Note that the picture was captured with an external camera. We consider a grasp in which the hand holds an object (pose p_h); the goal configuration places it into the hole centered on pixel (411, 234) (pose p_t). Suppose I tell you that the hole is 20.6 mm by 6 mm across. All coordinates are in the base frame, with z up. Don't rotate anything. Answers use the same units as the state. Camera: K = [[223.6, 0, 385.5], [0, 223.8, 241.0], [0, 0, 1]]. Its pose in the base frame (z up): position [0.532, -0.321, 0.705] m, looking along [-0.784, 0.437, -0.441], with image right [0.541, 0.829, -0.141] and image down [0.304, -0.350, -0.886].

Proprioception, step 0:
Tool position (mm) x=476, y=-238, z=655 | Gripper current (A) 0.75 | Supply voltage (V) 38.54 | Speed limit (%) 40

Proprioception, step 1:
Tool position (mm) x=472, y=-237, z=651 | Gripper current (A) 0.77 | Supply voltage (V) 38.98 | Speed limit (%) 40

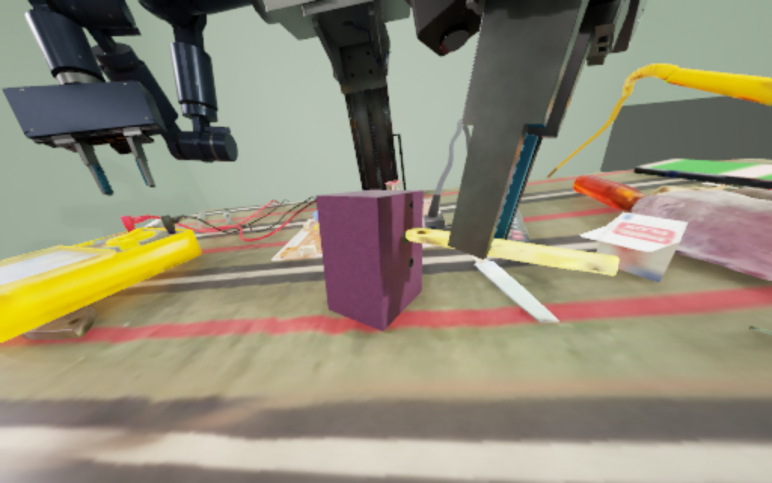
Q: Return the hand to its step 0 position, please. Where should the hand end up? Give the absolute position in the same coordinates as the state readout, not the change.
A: x=476, y=-238, z=655
